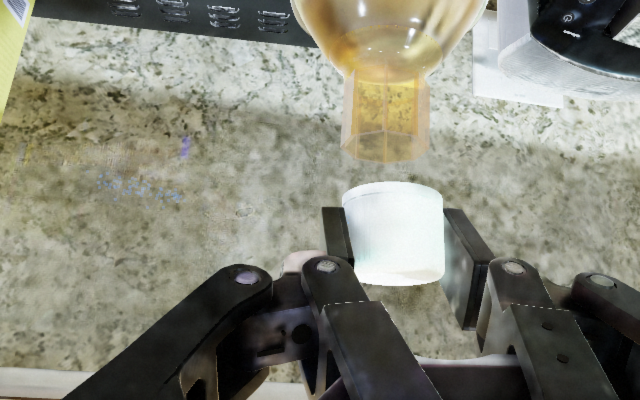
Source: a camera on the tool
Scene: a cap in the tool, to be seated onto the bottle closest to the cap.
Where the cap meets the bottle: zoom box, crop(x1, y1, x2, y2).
crop(250, 60, 500, 310)
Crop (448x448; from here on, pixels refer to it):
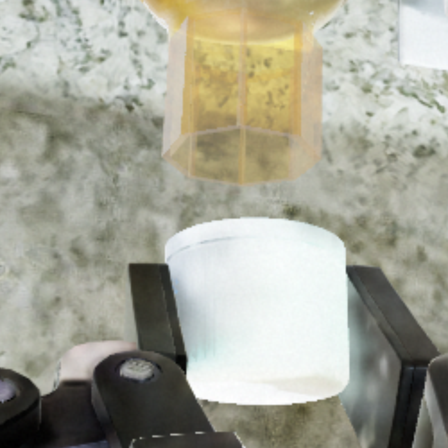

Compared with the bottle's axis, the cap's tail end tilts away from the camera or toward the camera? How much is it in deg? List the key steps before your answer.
If it were straight, the cap would be seen about 73° from end-on
It's seen about 69° from end-on
Its tail end leans 73 - 69 = 4° toward the camera, so its leading end points away from the camera
Final answer: Toward, 4 deg

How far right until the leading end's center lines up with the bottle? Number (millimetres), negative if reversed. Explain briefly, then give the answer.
Leading end at x=253, y=250, bottle at x=240, y=158
Gap along the axis ≈ 12.6 mm
Pushed straight on, it lands at x=254, y=184
Its miss has a component of 15.0 px right
Scale that way ≈ 5.73 px/mm
Offset = 15.0 / 5.73 = 2.6 mm
Final answer: -2.6

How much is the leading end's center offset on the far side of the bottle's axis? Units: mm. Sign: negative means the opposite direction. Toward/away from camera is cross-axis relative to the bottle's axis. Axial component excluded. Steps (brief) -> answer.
Leading end at x=253, y=250, bottle at x=240, y=158
Gap along the axis ≈ 12.6 mm
Pushed straight on, it lands at x=254, y=184
Its miss has a component of 25.8 px away from the camera
Scale that way ≈ 2.14 px/mm
Offset = 25.8 / 2.14 = 12.1 mm
Final answer: 12.1

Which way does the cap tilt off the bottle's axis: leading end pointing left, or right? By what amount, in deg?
Left, 1 deg
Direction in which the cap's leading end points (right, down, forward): [0.06, -0.93, 0.36]
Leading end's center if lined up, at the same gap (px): x=238, y=228
